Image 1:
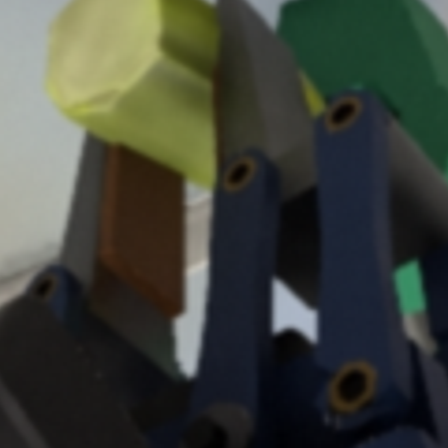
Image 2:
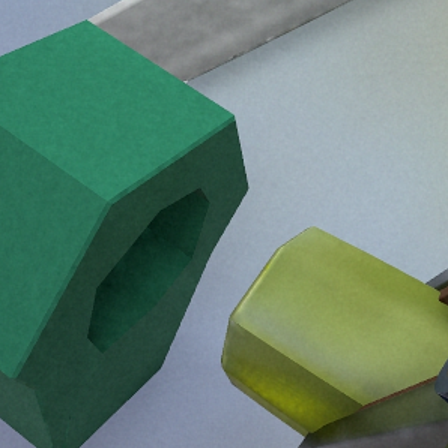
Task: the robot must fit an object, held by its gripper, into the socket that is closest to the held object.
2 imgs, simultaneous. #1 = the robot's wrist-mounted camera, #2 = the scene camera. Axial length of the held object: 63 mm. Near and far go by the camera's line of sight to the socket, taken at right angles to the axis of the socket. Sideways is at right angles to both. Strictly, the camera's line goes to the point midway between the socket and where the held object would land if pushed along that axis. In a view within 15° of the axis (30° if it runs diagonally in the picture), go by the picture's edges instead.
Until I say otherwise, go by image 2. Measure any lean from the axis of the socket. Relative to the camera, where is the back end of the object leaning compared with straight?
Toward the camera

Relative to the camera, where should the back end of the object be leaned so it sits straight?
Away from the camera

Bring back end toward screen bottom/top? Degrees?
Toward screen bottom, 2°

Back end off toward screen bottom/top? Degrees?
Toward screen top, 2°

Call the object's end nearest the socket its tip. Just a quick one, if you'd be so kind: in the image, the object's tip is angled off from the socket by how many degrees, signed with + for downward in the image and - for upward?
+2°

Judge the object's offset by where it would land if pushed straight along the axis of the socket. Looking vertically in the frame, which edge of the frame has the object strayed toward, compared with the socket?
The top edge

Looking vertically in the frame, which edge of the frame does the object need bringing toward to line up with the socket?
The bottom edge

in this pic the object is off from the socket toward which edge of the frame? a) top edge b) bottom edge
a
